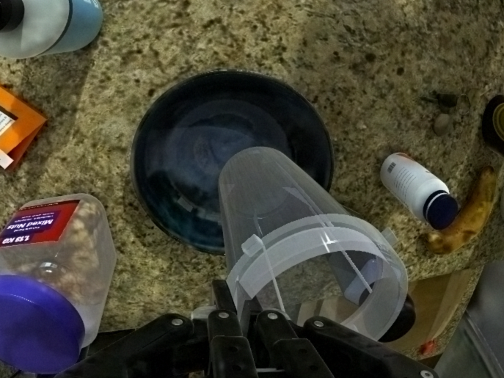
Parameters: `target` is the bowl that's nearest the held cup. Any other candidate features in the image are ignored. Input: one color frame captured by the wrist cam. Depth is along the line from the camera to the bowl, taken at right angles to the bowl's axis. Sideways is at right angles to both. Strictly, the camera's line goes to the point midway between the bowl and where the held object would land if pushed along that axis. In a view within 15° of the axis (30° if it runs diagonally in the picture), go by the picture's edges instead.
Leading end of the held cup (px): (257, 183)
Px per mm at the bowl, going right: 1.1
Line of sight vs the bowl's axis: 23 degrees
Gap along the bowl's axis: 0.4 cm
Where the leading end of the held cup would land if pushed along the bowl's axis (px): (256, 182)
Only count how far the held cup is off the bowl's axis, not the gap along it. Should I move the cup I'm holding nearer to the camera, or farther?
I should move it nearer.
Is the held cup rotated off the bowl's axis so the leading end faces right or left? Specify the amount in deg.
2 degrees left
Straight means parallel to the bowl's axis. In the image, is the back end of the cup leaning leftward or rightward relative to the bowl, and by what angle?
Rightward, 2°
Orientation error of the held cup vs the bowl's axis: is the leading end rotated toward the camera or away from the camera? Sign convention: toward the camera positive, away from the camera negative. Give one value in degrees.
+2
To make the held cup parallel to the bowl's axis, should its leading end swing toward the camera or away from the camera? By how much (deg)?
2 degrees away
